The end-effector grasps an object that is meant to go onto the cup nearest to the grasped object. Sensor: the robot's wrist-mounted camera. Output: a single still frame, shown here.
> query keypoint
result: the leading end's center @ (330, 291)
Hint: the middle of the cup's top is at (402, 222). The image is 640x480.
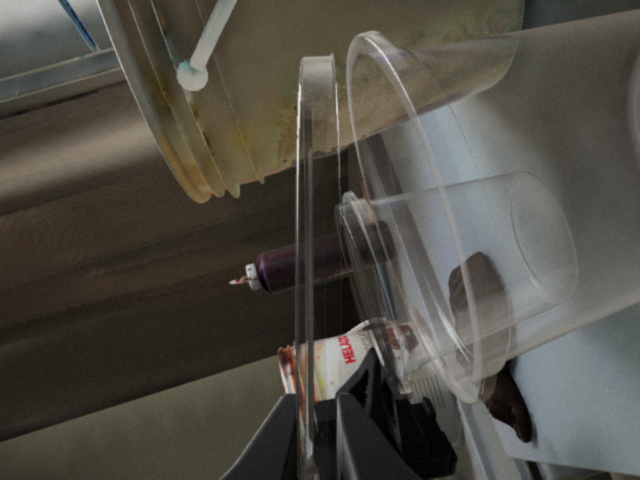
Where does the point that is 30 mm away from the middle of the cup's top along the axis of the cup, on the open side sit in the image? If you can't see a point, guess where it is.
(313, 250)
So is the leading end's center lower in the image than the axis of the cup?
yes
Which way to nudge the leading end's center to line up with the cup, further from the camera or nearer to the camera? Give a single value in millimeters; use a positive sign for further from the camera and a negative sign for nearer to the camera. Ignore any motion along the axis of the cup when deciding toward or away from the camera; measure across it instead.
26
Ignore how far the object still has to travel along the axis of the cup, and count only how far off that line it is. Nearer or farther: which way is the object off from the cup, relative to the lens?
Nearer
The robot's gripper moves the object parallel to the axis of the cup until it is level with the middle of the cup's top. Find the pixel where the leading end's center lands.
(431, 259)
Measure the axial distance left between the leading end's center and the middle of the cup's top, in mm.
30
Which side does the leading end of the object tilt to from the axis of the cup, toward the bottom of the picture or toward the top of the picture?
down
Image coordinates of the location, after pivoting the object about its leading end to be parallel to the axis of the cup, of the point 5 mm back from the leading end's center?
(313, 297)
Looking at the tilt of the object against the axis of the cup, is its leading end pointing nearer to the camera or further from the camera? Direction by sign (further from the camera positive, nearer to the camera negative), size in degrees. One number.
-1
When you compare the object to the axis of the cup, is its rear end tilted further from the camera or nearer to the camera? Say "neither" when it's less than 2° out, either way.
neither
